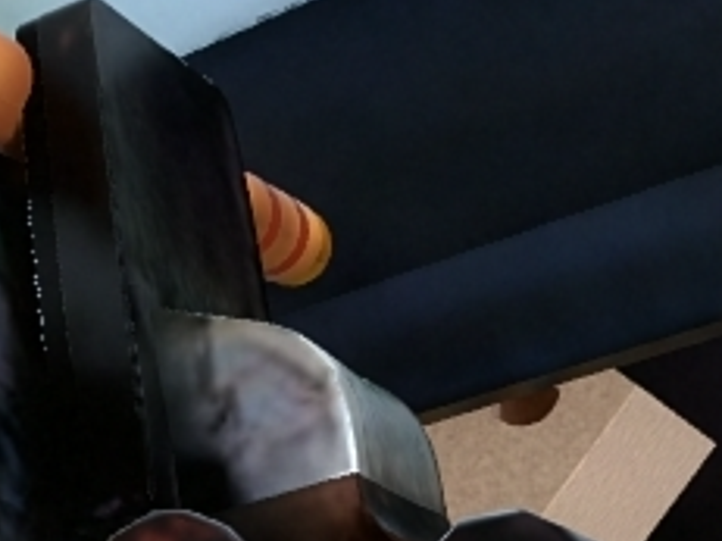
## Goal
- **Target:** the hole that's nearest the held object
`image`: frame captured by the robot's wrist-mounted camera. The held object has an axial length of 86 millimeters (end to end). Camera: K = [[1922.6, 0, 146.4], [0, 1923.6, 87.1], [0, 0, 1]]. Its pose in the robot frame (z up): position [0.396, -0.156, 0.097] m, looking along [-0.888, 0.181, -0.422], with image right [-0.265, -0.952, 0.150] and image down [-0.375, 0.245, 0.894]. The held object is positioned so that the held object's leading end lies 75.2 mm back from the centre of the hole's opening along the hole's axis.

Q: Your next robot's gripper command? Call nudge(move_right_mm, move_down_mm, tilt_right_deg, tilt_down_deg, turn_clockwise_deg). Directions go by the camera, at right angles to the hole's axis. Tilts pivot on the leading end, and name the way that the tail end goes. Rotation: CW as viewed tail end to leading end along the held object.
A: nudge(-1.4, -1.2, 1, -2, 0)
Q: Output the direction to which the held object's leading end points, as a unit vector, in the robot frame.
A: [-0.97, -0.23, -0.03]
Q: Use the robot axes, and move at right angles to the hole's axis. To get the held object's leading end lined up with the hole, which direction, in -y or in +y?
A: +y
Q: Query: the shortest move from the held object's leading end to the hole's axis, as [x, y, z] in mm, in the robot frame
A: [-0.2, 1.1, -1.4]
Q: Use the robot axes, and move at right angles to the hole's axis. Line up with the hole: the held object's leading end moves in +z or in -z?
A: -z
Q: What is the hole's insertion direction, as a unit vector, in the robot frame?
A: [-0.98, -0.21, 0.00]
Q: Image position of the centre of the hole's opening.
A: (519, 385)
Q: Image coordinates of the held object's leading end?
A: (295, 247)
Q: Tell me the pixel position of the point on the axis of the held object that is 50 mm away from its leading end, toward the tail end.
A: (11, 101)
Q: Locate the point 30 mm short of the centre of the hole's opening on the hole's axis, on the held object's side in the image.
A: (441, 336)
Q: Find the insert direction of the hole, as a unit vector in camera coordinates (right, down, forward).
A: [0.46, 0.31, 0.83]
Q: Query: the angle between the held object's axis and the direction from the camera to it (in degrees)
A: 27 degrees
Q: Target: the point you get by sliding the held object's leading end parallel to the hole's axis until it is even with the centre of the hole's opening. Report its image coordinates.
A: (531, 394)
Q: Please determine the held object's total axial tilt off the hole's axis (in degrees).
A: 2 degrees
